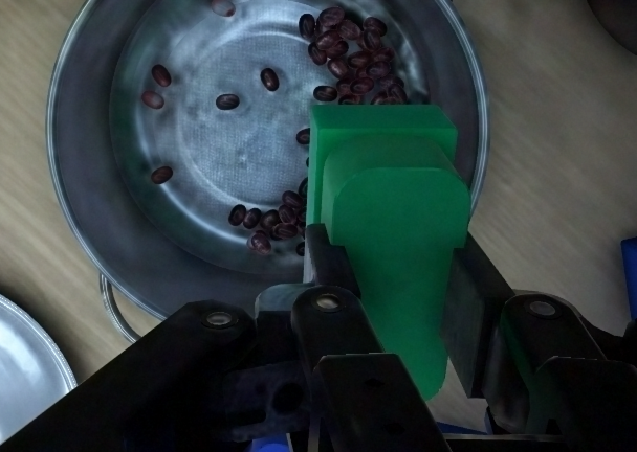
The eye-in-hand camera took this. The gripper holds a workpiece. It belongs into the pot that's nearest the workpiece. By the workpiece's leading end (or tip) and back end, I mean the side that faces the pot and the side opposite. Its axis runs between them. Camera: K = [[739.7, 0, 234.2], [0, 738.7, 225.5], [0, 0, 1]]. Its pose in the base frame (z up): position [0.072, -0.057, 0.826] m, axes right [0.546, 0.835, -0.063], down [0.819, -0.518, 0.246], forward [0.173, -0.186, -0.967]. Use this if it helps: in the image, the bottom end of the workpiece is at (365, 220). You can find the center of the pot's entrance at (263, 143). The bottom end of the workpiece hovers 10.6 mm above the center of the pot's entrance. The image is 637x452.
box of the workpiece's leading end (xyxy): [301, 104, 440, 322]

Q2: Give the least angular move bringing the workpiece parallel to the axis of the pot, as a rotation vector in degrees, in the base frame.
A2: [-4, -11, 0]
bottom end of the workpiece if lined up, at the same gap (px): (262, 149)
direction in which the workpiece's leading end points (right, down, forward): [0.01, -0.44, 0.90]
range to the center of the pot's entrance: 20.3 cm

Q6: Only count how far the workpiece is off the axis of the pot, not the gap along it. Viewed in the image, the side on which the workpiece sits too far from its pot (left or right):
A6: Right

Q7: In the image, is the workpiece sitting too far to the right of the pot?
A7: Yes
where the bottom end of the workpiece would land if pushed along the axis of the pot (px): (361, 211)

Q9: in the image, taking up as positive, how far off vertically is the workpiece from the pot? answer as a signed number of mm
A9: -18.6 mm

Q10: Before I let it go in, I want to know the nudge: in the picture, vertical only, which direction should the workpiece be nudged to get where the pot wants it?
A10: Up

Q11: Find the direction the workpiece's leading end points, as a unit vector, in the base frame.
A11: [-0.20, 0.07, -0.98]

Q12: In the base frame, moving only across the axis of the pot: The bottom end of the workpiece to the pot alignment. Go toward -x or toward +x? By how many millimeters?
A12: -x, 30.4 mm

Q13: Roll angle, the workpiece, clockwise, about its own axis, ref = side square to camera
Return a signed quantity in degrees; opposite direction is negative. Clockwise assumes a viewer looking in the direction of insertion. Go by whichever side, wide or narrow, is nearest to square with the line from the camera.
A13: 21

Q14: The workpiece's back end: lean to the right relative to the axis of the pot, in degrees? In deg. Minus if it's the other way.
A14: 3

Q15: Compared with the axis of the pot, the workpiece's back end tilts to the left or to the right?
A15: right
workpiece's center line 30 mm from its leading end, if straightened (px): (380, 252)

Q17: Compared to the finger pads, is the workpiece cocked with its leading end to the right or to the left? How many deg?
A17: 0 degrees

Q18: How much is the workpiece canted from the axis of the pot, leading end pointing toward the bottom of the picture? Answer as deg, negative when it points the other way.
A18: -12

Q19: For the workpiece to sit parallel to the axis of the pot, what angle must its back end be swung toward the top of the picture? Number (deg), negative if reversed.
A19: 12

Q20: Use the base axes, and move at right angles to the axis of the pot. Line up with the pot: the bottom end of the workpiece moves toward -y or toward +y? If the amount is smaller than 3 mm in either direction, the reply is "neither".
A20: -y
